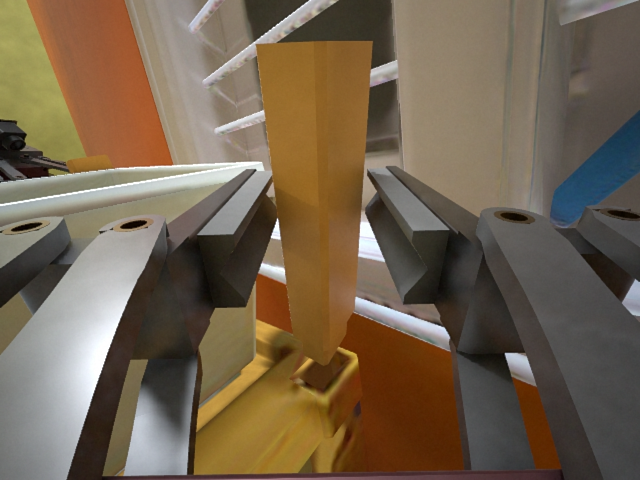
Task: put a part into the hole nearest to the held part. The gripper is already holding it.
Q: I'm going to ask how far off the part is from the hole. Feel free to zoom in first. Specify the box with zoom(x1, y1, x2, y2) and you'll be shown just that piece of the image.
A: zoom(200, 150, 470, 420)
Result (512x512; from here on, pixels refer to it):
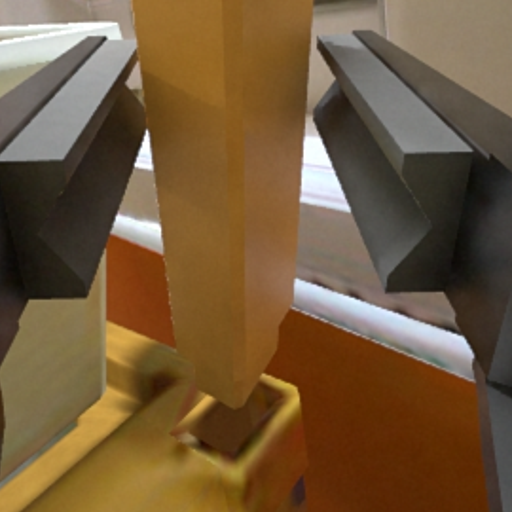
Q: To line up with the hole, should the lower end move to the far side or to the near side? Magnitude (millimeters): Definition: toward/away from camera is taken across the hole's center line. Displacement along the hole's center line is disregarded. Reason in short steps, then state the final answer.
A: Lower end at (237, 364), hole at (234, 411)
Gap along the axis ≈ 12.2 mm
Pushed straight in, it lands at (243, 397)
Its miss has a component of 12.6 px to the far side
Scale that way ≈ 2.34 px/mm
Offset = 12.6 / 2.34 = 5.4 mm
Final answer: 5.4 mm to the near side
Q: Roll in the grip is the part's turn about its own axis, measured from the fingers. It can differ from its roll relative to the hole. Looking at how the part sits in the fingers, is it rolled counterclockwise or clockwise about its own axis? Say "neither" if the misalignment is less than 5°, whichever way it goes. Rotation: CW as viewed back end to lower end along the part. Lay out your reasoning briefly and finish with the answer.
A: Across its lower end, its midline runs from (215, 353) to (260, 375)
Square in the fingers, that would run from (211, 364) to (263, 363)
So it's rolled about 31° clockwise
Final answer: Clockwise
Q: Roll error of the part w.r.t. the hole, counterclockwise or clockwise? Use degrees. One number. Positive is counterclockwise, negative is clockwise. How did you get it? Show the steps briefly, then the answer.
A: Across its lower end, its midline runs from (215, 353) to (260, 375)
Matched to the hole, that would run from (216, 351) to (259, 378)
So it's rolled about 7° counterclockwise
Final answer: 7
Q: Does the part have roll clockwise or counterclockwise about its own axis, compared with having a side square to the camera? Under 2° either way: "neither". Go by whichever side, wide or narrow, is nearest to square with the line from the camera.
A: Clockwise
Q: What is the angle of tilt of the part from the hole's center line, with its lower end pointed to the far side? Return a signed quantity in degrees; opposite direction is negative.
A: 18
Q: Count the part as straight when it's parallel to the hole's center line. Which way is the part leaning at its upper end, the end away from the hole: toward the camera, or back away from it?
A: Toward the camera
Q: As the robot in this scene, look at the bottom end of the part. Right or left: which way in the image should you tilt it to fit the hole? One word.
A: right
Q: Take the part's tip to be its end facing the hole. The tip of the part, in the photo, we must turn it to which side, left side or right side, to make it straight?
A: right
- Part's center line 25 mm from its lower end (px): (236, 309)
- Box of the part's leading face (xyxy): [191, 323, 280, 411]
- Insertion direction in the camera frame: [0.15, 0.94, 0.30]
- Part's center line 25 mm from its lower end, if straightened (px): (225, 292)
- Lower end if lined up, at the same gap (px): (228, 378)
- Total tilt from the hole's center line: 19°
